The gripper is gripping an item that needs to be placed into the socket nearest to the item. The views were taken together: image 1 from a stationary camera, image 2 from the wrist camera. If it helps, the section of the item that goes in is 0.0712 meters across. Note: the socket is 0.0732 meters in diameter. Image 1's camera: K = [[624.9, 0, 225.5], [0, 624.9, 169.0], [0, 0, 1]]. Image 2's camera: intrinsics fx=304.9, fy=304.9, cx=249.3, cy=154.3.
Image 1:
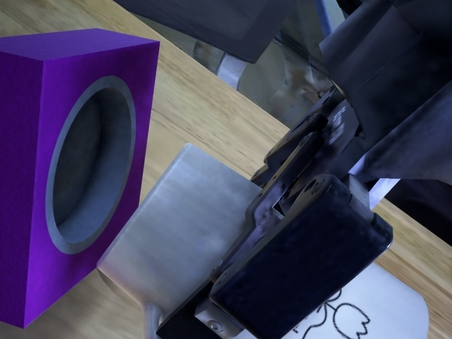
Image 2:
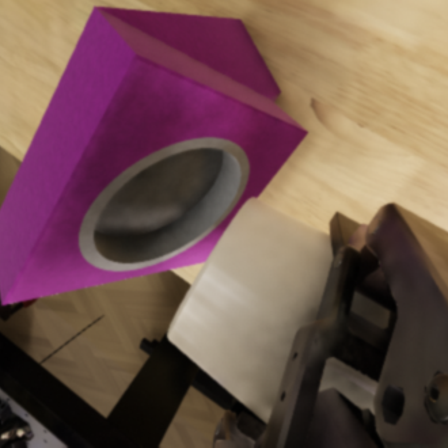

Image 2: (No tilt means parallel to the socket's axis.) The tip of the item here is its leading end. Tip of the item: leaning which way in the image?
Left
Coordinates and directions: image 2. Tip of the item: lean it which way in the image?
Right
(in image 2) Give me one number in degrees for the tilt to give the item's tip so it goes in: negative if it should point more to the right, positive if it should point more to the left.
-23°
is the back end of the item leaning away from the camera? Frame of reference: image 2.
yes
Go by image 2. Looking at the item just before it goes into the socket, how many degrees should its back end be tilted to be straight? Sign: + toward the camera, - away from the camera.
+17°
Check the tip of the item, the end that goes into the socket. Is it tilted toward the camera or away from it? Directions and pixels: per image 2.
Toward the camera
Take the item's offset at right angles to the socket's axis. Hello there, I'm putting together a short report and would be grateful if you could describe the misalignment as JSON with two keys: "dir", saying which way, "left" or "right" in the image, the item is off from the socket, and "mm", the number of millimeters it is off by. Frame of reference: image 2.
{"dir": "right", "mm": 1.1}
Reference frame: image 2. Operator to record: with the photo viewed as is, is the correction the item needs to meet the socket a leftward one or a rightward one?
Leftward
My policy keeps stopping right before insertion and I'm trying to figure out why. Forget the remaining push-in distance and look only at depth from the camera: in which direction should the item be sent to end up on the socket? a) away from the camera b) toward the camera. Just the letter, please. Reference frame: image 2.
b
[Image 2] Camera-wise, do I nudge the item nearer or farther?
nearer
